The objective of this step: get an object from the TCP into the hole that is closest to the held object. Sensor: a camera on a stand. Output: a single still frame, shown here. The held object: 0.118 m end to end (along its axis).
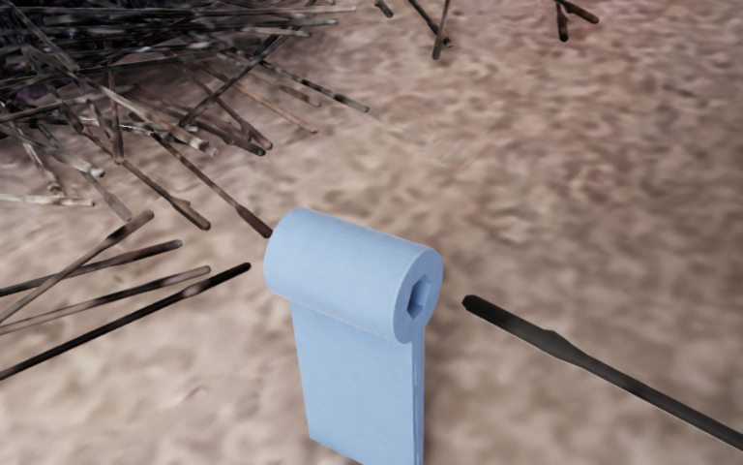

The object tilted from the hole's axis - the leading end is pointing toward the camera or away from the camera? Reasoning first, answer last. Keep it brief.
If it were straight, the object would be seen about 70° from end-on
It's seen about 79° from end-on
Its tail end leans 79 - 70 = 9° away from the camera, so its leading end points toward the camera
Answer: toward

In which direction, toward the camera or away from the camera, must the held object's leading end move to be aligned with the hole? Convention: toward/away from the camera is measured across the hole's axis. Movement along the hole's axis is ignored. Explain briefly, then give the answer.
Leading end at (464, 299), hole at (419, 296)
Gap along the axis ≈ 10.3 mm
Pushed straight in, it lands at (418, 283)
Its miss has a component of 5.1 px toward the camera
Scale that way ≈ 2.0 px/mm
Offset = 5.1 / 2.0 = 2.6 mm
Answer: away

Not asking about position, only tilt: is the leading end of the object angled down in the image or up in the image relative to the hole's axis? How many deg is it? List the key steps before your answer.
Leading end at (464, 299)
50 mm back along its center line: (718, 431)
If it were straight, that would be at (736, 395)
The difference has a component of 41.2 px down in the image
At about 5.96 px/mm, that's 41.2 / 5.96 = 6.9 mm
Its tail end leans asin(6.9 / 50) = 8° that way, so its leading end points up in the image
Answer: up, 8°

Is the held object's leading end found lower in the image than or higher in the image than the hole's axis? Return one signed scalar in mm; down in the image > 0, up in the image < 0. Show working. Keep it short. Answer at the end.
Leading end at (464, 299), hole at (419, 296)
Gap along the axis ≈ 10.3 mm
Pushed straight in, it lands at (418, 283)
Its miss has a component of 12.4 px up in the image
Scale that way ≈ 4.96 px/mm
Offset = 12.4 / 4.96 = 2.5 mm
Answer: -2.5
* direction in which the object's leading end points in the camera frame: [-0.84, -0.43, 0.33]
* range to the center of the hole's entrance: 16.0 cm
